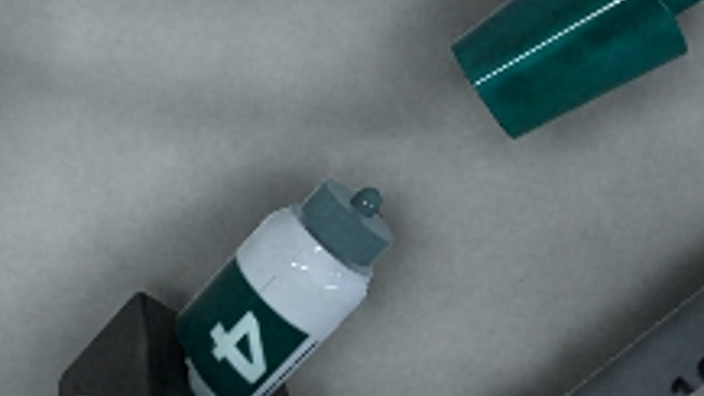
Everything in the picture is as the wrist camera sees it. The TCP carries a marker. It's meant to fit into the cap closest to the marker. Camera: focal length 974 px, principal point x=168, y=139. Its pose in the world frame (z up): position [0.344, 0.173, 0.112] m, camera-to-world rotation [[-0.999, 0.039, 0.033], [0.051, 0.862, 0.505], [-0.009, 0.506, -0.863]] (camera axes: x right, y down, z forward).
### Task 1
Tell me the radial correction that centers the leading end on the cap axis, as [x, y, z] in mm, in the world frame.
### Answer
[2.5, -3.4, -0.5]

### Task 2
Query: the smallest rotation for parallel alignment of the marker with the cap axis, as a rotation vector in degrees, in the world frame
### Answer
[-5, 7, -13]

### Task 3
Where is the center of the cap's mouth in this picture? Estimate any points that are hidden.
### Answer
x=480, y=93

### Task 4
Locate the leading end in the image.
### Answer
x=378, y=190

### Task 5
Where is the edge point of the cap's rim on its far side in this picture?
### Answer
x=483, y=92

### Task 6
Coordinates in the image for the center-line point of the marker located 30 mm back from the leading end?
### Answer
x=237, y=338

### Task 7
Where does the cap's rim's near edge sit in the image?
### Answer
x=478, y=93

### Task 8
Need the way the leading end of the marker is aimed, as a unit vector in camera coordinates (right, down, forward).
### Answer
[0.62, -0.73, -0.27]

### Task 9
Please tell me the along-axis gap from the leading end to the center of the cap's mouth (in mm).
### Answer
18.4 mm

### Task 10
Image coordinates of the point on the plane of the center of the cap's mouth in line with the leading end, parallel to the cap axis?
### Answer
x=497, y=117

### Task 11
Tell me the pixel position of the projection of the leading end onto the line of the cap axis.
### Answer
x=360, y=167

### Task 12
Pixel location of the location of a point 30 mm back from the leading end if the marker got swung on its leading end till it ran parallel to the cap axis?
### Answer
x=204, y=295
